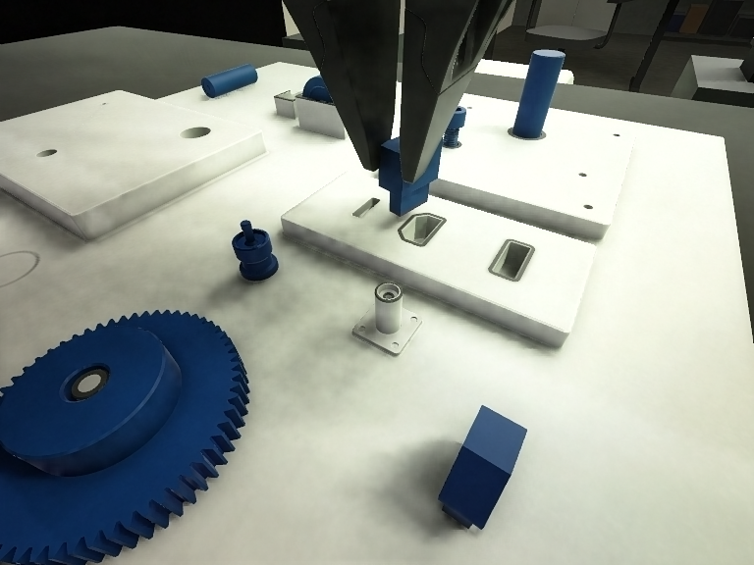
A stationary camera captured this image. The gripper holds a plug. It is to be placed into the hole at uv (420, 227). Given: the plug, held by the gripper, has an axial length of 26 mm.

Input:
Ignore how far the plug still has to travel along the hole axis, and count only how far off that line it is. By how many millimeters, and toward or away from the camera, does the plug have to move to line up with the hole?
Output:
7.4 mm toward the camera.
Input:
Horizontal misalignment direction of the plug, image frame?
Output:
left
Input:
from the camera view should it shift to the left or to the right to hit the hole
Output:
to the right
